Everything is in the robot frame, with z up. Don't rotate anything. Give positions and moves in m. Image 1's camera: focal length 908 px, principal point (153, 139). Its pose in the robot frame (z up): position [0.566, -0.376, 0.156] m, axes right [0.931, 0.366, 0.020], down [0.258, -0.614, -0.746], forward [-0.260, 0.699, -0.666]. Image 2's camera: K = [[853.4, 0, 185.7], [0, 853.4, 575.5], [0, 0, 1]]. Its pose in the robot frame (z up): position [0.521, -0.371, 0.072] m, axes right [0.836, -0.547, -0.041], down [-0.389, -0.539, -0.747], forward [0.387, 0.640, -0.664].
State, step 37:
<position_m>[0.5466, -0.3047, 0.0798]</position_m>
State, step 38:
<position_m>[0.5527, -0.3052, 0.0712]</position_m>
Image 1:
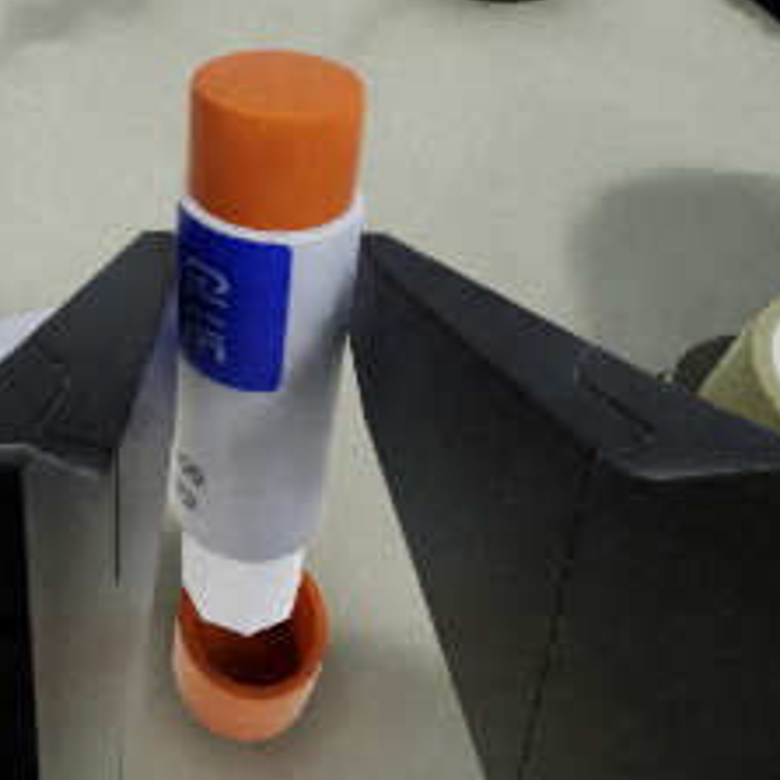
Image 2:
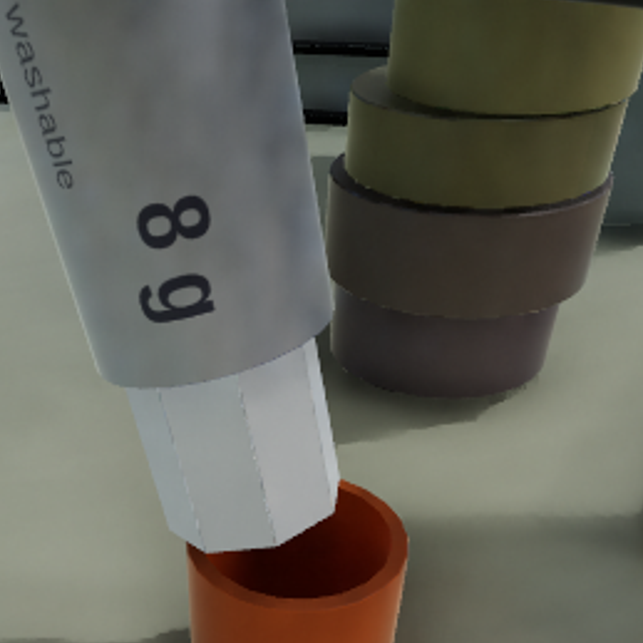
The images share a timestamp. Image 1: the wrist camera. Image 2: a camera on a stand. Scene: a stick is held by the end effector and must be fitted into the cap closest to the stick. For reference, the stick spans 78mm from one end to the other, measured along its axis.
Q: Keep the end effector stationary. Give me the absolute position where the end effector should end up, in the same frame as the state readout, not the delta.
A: [0.5527, -0.3052, 0.0712]
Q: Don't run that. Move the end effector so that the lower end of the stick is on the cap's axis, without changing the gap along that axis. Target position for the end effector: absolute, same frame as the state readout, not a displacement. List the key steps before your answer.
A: Now at [0.5527, -0.3052, 0.0712]
Move by [0.0029, -0.0029, 0.0000]
x: 0.5527 + 0.0029 = 0.5556
y: -0.3052 - 0.0029 = -0.3081
z: 0.0712 + 0.0000 = 0.0712
Answer: [0.5556, -0.3081, 0.0712]
